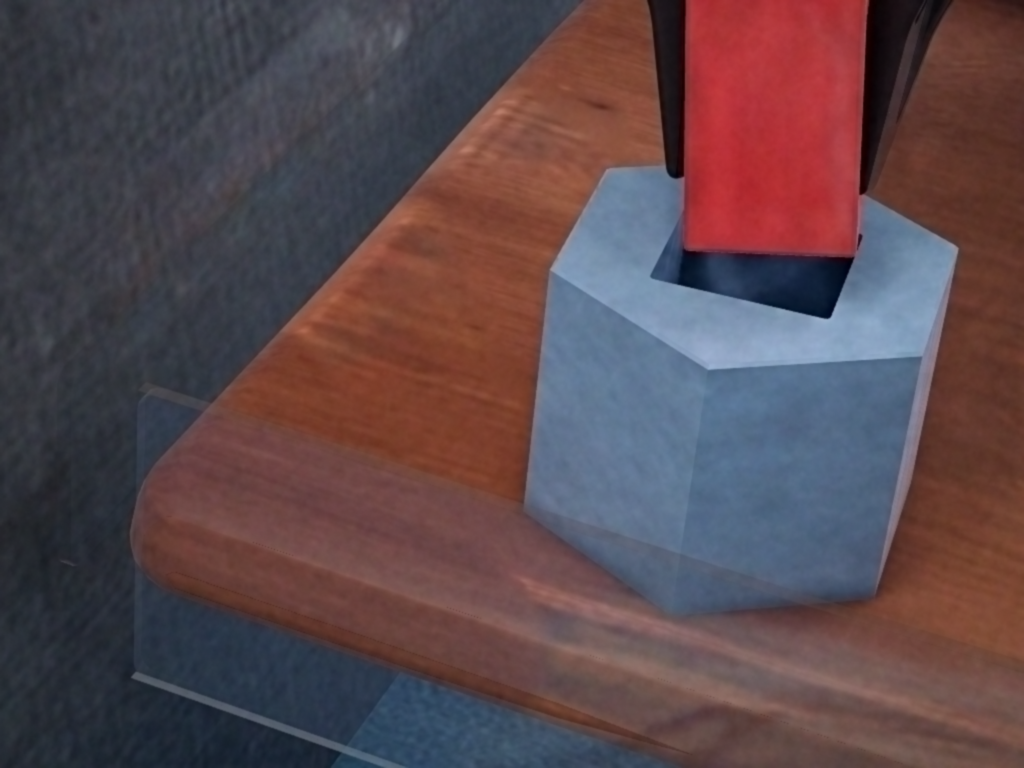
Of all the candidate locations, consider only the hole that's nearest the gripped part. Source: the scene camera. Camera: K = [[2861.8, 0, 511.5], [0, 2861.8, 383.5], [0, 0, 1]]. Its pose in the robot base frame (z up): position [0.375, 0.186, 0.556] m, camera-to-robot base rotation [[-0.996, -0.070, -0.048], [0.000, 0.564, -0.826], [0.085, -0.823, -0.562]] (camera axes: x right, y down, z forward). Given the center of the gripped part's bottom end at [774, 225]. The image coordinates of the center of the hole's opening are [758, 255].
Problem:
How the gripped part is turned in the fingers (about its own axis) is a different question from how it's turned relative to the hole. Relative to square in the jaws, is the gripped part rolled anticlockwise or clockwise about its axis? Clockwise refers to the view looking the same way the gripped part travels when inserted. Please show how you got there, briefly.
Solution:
Across its bottom, its midline runs from [690, 222] to [859, 228]
Square in the fingers, that would run from [692, 218] to [858, 233]
So it's rolled about 8° anticlockwise
Final answer: Anticlockwise
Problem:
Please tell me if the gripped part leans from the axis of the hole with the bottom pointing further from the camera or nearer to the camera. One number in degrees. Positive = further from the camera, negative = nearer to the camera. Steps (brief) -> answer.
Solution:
If it were straight, the gripped part would be seen about 60° from end-on
It's seen about 68° from end-on
Its upper end leans 68 - 60 = 8° further from the camera, so its bottom points nearer to the camera
Final answer: -8
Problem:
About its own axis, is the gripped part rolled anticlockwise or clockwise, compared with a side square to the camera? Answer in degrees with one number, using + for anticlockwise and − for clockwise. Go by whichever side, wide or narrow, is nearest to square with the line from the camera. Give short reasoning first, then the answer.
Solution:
Across its bottom, its midline runs from [690, 222] to [859, 228]
Square to the camera, that would run from [690, 224] to [859, 227]
So it's rolled about 3° clockwise
Final answer: -3
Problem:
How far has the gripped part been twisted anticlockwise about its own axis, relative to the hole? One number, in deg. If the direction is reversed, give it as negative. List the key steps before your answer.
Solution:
Across its bottom, its midline runs from [690, 222] to [859, 228]
Matched to the hole, that would run from [692, 218] to [858, 233]
So it's rolled about 8° anticlockwise
Final answer: 8
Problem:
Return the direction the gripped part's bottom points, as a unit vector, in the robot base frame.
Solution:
[-0.10, 0.17, -0.98]
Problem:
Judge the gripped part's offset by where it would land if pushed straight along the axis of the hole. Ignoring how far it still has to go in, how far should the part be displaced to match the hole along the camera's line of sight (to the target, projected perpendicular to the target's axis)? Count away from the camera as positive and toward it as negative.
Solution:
+0.8 mm
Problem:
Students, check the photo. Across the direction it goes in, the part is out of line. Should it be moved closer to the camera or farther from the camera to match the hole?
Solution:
Farther
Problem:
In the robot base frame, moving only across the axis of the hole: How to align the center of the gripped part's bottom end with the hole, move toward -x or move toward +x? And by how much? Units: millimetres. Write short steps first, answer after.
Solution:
Move to the right ≈ -2.0 mm, along [-0.99, 0.15, 0.00]
Move further from the camera ≈ 0.8 mm, along [-0.15, -0.99, 0.00]
x: -2.0 × -0.99 + 0.8 × -0.15 = 1.9 mm
Final answer: 1.9 mm +x
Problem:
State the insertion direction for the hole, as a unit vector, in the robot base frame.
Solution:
[0.00, 0.00, -1.00]
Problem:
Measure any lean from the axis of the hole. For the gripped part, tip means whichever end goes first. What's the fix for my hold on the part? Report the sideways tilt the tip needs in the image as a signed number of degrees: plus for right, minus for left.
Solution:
-7°
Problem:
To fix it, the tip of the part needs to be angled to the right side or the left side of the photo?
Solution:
It needs to be angled to the left side.
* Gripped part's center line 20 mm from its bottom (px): [777, 115]
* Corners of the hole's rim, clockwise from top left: [690, 195], [863, 234], [829, 319], [648, 278]
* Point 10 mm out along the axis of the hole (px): [766, 206]
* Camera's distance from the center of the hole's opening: 49.8 cm
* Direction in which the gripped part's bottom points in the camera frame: [0.02, 0.91, 0.42]
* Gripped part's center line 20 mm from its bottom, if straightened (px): [791, 123]
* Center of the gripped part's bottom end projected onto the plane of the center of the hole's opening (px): [769, 259]
